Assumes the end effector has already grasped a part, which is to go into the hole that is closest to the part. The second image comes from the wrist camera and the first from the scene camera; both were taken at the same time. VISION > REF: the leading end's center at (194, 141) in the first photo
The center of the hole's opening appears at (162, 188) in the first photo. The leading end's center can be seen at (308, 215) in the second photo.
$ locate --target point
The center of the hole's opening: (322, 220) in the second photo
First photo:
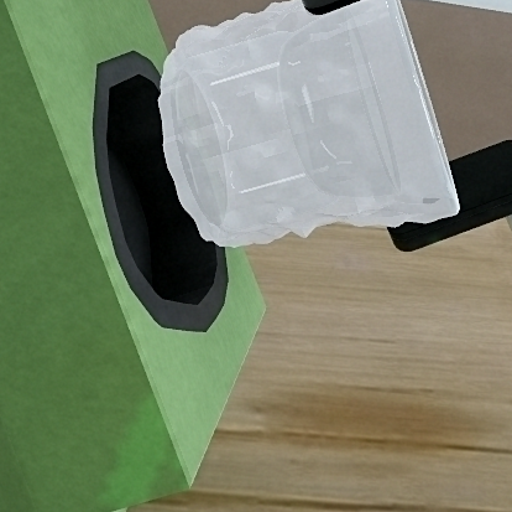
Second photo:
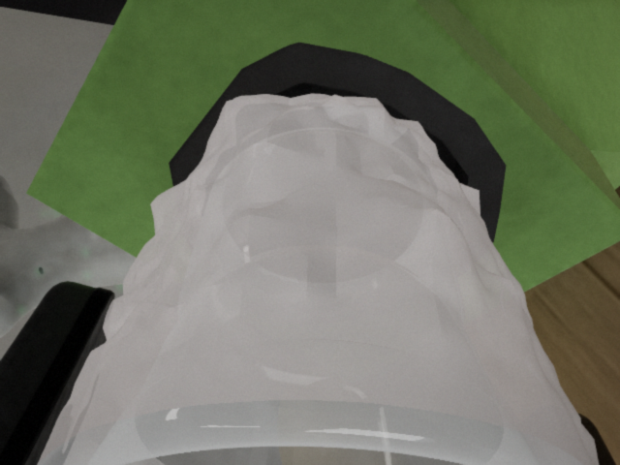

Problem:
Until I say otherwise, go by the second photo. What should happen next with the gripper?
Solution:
Tilt the part's rear end 5° left, pivoting on its leading end. Move the part 3.0 mm right and 8.5 mm to the far side. Then slide it straight in.
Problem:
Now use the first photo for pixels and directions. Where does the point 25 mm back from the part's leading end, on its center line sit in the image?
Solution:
(293, 113)
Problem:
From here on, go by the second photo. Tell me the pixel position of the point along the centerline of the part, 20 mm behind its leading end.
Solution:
(304, 296)
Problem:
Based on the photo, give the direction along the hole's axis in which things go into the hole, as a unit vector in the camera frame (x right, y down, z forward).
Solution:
[0.11, -0.65, 0.75]
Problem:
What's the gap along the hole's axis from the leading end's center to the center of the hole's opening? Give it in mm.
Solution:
9.6 mm
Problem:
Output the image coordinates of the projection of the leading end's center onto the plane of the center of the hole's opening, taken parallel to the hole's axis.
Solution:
(313, 187)
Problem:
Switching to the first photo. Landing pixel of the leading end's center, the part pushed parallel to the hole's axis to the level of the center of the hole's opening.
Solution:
(158, 154)
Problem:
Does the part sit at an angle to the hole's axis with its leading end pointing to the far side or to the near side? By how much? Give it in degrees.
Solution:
near side, 2°
